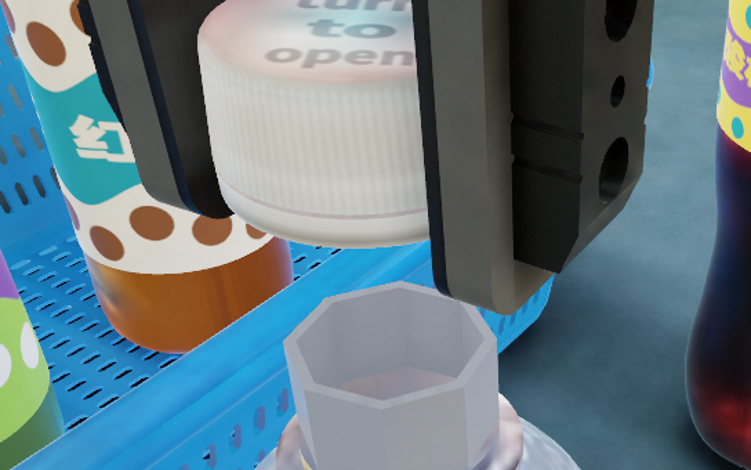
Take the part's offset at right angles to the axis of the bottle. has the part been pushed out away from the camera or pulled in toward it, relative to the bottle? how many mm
pulled in toward the camera, 2.7 mm
